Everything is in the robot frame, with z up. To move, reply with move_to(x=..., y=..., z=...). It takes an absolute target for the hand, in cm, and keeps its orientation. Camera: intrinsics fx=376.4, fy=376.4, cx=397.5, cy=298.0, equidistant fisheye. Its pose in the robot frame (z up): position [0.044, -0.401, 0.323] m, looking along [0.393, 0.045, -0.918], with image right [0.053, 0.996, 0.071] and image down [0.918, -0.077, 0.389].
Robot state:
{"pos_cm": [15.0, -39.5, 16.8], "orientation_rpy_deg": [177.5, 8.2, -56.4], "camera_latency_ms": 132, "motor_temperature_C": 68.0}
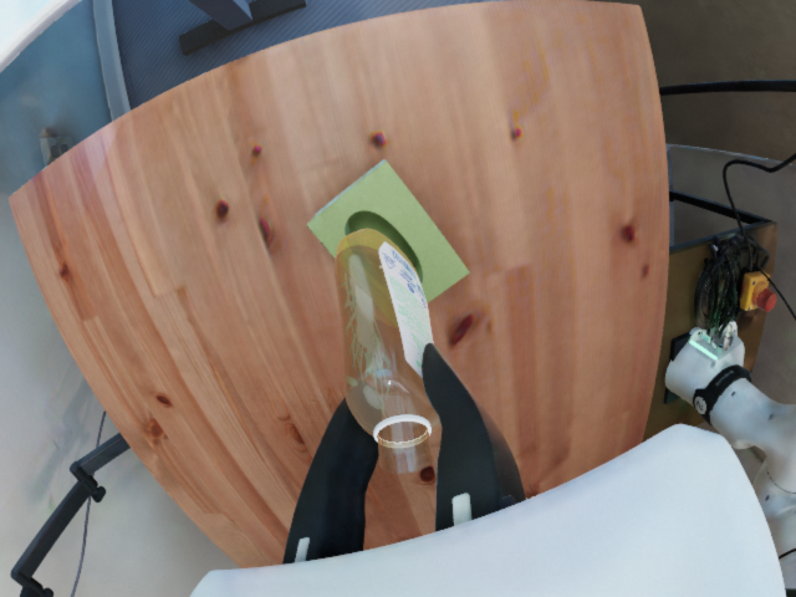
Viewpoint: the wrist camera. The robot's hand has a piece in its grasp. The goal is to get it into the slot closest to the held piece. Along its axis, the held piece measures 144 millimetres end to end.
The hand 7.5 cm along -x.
move_to(x=7.5, y=-39.5, z=16.8)
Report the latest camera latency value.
132 ms
